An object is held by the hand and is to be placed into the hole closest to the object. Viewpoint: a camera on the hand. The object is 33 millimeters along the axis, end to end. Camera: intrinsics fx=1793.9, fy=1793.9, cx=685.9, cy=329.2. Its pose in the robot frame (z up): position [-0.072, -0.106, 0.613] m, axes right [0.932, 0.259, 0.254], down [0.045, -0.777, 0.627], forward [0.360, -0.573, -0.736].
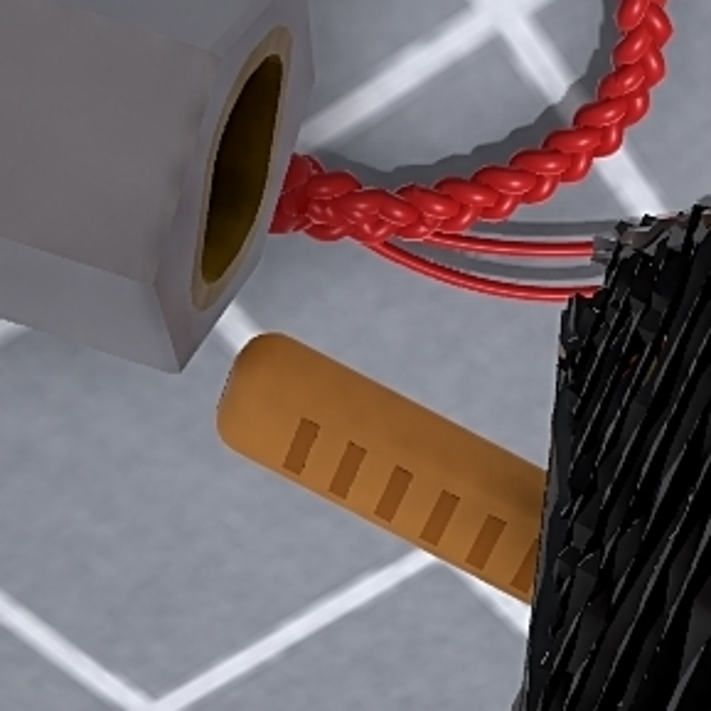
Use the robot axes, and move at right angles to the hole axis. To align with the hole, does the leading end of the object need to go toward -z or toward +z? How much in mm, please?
-z, 4 mm

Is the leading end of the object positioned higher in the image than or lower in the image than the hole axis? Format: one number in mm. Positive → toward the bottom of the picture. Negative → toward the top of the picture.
10

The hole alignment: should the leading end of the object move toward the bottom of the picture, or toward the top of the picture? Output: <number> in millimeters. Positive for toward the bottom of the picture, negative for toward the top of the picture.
-10

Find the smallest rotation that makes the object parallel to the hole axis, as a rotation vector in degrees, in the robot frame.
[-4, 4, 8]

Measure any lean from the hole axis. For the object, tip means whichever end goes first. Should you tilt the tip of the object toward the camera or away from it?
away

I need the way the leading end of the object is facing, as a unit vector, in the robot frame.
[-0.86, 0.15, -0.49]

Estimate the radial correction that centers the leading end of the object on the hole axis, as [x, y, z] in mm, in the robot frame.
[1.8, 9.5, -3.8]

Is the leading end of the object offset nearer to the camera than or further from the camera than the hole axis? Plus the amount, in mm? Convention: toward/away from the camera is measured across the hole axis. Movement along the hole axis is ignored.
further, 3 mm

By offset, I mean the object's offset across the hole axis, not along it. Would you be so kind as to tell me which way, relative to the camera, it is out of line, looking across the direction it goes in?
Away from the camera

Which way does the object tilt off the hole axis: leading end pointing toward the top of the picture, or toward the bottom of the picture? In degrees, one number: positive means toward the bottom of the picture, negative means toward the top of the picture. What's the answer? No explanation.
-10

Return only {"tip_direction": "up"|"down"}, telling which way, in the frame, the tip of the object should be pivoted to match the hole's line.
{"tip_direction": "down"}
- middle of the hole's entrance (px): [242, 171]
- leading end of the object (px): [230, 378]
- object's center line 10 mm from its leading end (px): [404, 469]
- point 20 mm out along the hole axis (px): [623, 296]
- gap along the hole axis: 2 mm
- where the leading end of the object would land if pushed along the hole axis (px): [189, 364]
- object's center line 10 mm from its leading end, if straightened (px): [417, 439]
